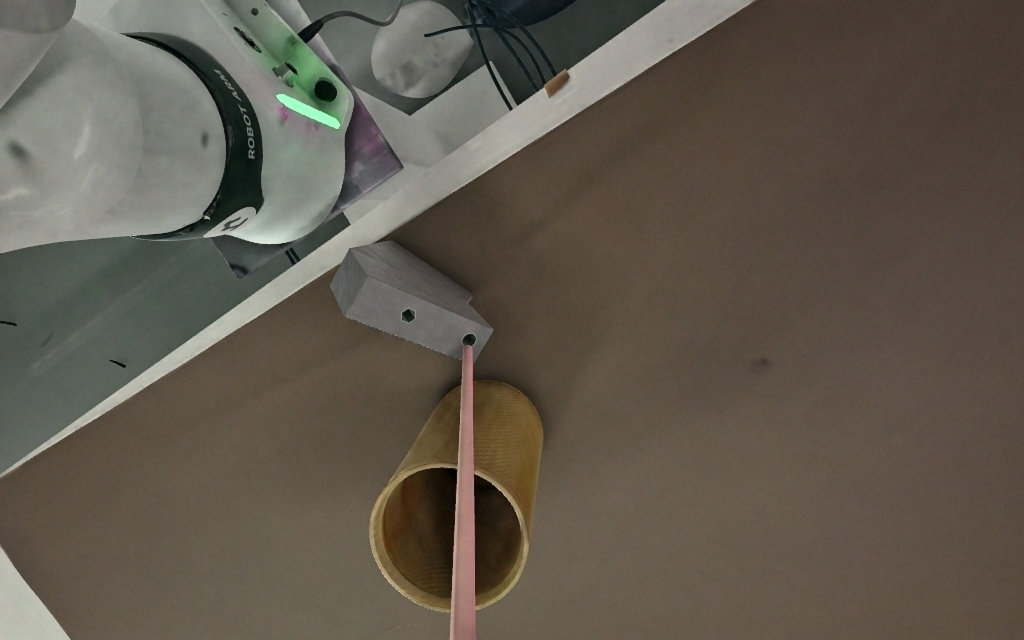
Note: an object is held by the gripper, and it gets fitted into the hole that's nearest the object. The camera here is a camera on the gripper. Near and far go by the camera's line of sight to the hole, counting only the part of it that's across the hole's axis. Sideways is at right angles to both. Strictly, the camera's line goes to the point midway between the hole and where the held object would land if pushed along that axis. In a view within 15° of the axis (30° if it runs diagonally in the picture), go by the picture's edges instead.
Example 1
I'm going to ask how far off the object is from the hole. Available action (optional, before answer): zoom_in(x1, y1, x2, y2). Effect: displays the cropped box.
zoom_in(430, 300, 530, 400)
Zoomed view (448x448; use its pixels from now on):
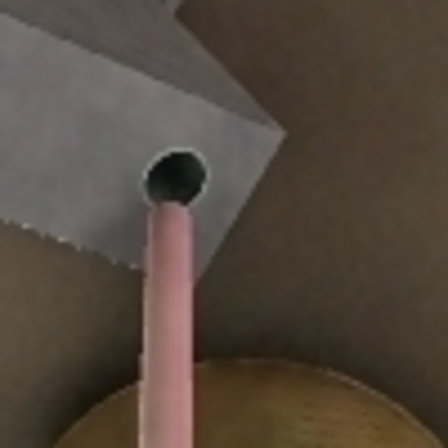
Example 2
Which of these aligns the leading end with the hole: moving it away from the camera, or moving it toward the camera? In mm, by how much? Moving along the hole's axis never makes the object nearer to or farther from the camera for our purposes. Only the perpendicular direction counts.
toward, 0.9 mm
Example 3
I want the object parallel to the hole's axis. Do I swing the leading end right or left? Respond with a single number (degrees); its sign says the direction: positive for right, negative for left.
-19
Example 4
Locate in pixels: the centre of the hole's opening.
(175, 180)
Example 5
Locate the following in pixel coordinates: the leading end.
(169, 213)
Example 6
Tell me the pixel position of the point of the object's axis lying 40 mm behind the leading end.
(166, 393)
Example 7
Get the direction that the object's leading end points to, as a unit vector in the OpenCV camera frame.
[-0.06, -0.46, 0.89]
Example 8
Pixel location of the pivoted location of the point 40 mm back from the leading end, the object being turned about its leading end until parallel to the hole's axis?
(299, 372)
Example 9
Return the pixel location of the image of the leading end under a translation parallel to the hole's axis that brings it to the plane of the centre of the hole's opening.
(159, 201)
